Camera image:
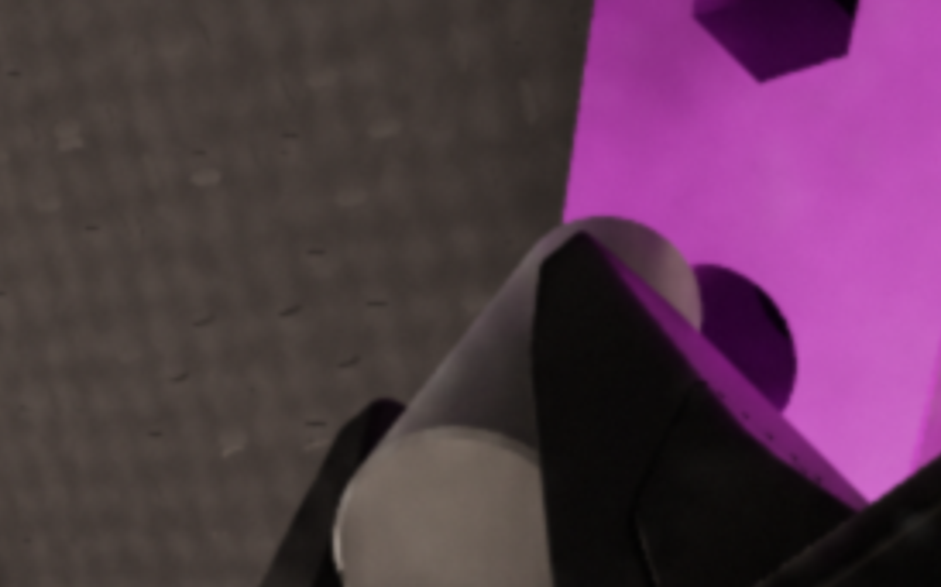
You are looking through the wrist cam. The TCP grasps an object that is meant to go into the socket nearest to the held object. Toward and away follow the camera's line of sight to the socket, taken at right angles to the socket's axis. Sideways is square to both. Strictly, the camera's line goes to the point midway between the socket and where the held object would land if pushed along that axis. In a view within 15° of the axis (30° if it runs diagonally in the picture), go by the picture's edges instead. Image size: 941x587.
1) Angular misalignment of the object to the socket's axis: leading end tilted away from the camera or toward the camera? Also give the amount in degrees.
Away, 16°

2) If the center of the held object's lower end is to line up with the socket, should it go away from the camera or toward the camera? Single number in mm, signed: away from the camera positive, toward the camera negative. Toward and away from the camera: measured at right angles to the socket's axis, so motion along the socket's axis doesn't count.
4.2

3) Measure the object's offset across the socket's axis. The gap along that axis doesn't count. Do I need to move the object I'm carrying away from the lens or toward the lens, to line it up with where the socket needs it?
I need to move it away from the lens.

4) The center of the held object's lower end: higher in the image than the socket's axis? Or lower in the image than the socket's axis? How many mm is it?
Higher, 8.3 mm

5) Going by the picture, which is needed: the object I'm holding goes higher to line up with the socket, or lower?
lower

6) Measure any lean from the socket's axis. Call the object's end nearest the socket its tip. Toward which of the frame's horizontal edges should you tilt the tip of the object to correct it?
Toward the bottom edge

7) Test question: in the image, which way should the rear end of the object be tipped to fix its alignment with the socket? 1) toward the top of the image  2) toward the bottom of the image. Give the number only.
1
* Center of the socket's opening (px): (710, 354)
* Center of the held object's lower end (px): (608, 306)
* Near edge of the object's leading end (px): (684, 254)
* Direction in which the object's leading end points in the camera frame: [0.18, -0.29, 0.94]

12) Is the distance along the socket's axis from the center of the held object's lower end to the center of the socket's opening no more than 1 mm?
No
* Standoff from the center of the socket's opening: 17.6 mm
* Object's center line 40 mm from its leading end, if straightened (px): (310, 462)
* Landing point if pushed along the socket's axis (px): (699, 258)
